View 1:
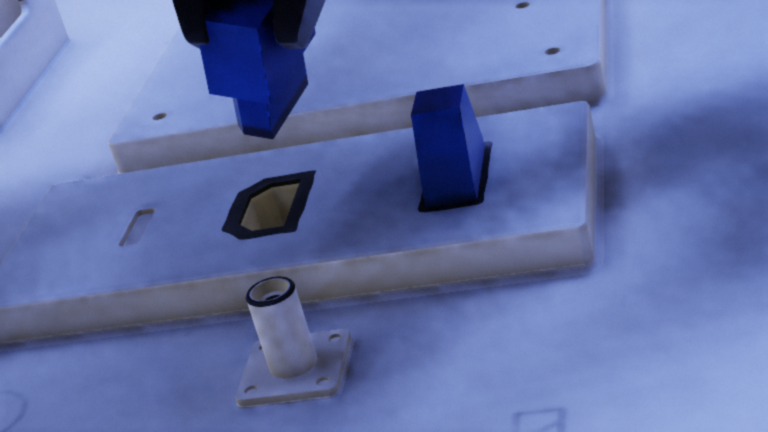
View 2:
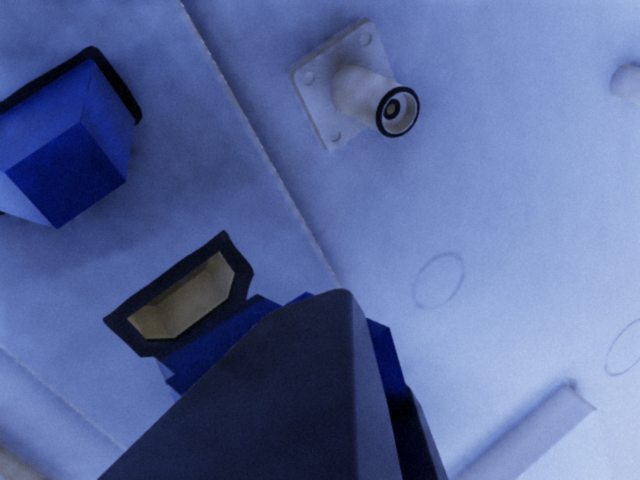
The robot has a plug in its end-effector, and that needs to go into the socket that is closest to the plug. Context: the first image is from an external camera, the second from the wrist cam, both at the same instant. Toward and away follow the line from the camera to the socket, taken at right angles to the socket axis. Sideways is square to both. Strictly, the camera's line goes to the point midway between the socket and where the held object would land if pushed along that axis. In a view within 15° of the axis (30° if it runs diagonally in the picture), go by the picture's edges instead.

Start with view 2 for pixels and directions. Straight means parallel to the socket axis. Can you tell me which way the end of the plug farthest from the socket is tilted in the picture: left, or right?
Right
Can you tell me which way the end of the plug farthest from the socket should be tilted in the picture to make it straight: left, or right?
Left
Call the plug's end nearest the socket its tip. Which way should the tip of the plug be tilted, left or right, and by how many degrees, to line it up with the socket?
Right, 12.2 degrees
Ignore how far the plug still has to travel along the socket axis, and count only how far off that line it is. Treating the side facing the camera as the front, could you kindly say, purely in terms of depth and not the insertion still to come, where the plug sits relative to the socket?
In front of it
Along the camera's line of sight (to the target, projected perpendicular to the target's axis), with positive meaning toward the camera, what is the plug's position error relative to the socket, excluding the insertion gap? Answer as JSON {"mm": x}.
{"mm": 6.3}
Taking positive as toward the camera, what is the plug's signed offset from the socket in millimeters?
+6.3 mm
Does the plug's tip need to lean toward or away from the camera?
It needs to lean toward the camera.
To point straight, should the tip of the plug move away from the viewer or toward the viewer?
toward
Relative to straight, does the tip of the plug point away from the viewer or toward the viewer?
away
